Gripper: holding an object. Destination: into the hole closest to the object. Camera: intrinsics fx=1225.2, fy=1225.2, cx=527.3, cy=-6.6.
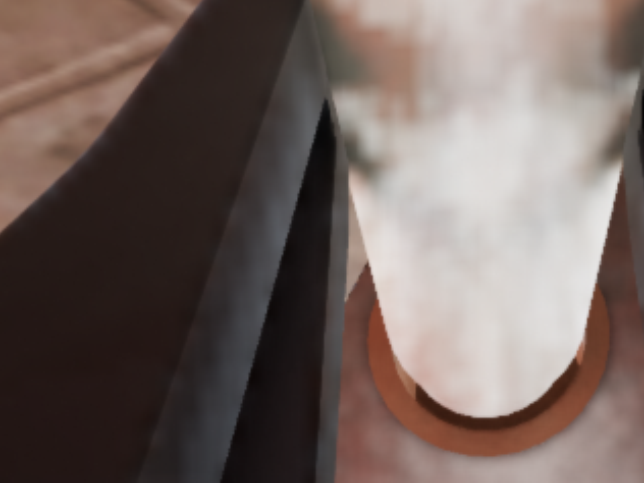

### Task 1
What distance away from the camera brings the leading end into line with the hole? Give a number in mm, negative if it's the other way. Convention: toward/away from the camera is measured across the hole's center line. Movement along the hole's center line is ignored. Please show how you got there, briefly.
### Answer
Leading end at (486, 335), hole at (488, 331)
Gap along the axis ≈ 8.2 mm
Pushed straight in, it lands at (490, 359)
Its miss has a component of 27.9 px toward the camera
Scale that way ≈ 7.96 px/mm
Offset = 27.9 / 7.96 = 3.5 mm
Answer: 3.5
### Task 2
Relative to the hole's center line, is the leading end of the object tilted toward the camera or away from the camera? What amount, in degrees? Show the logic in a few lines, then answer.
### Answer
Leading end at (486, 335)
50 mm back along its center line: (484, 145)
If it were straight, that would be at (447, 123)
The difference has a component of 28.0 px toward the camera
At about 10.6 px/mm, that's 28.0 / 10.6 = 2.6 mm
Its back end leans asin(2.6 / 50) = 3° that way, so its leading end points away from the camera
Answer: 3 degrees away
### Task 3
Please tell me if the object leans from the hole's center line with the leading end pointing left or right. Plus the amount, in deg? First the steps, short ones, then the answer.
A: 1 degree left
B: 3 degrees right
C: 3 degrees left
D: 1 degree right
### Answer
Leading end at (486, 335)
50 mm back along its center line: (484, 145)
If it were straight, that would be at (447, 123)
The difference has a component of 32.4 px right
At about 12.13 px/mm, that's 32.4 / 12.13 = 2.7 mm
Its back end leans asin(2.7 / 50) = 3° that way, so its leading end points left
Answer: C
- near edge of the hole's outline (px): (506, 428)
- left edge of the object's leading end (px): (405, 351)
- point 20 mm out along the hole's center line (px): (476, 266)
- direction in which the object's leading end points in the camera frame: [-0.03, 0.55, 0.84]
